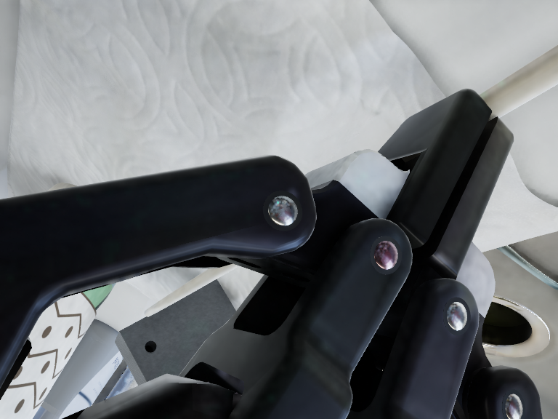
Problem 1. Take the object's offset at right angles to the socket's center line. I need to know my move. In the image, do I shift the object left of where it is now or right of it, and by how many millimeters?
Right of it, 6.5 mm
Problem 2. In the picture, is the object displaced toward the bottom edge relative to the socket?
No
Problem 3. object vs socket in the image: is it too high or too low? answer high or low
high
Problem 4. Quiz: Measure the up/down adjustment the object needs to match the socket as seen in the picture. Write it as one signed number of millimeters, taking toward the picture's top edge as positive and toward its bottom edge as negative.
-10.2 mm
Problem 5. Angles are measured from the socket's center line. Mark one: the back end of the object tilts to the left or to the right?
right
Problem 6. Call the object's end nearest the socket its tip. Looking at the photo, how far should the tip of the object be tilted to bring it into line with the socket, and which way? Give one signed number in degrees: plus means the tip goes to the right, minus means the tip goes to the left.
14°
